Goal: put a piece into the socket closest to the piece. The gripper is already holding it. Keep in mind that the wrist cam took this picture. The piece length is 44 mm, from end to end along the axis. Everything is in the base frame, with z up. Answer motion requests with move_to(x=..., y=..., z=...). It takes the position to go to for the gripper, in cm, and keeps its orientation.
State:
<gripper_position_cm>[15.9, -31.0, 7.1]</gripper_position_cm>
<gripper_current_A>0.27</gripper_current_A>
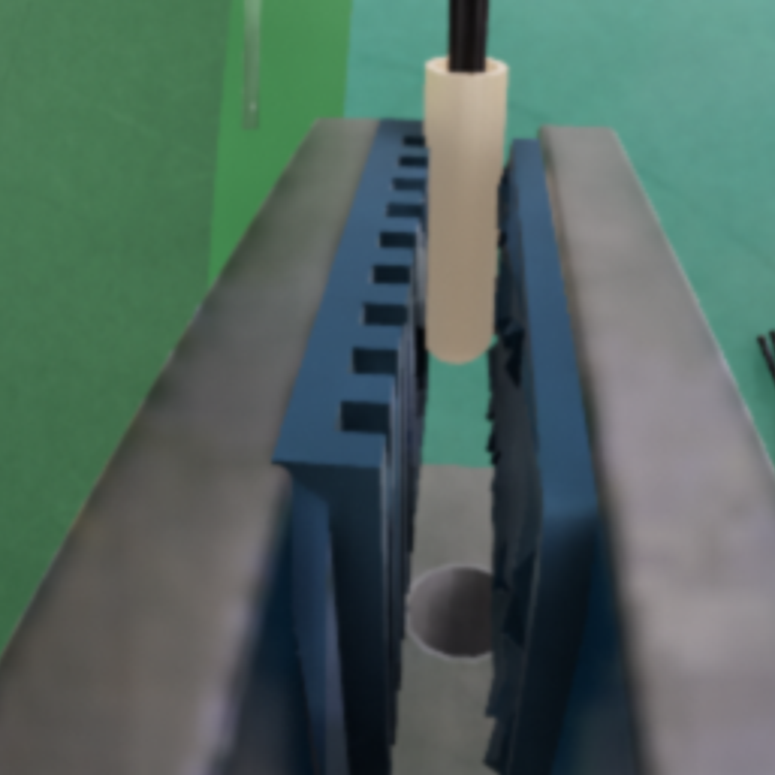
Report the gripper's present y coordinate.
-31.0
